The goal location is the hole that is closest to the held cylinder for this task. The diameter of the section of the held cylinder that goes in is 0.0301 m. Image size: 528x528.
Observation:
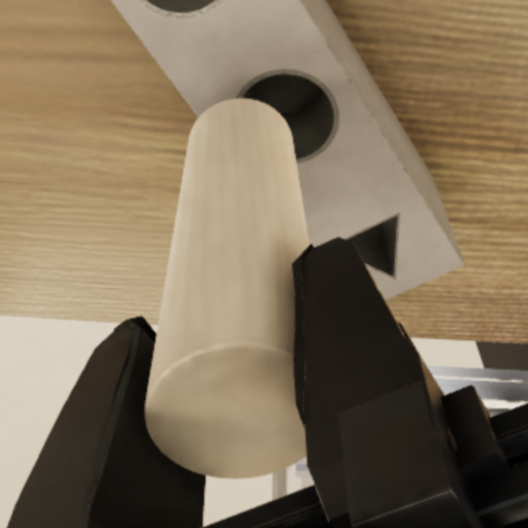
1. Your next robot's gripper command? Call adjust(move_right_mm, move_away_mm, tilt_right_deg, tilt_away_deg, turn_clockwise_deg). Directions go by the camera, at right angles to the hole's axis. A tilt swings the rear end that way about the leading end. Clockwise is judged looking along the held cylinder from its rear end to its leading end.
adjust(12.8, 1.0, -4, 2, 0)
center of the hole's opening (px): (285, 118)
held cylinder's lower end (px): (240, 144)
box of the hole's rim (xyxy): [237, 74, 334, 160]
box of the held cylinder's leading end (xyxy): [188, 97, 292, 188]
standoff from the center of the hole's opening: 20 mm
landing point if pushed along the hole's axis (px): (245, 112)
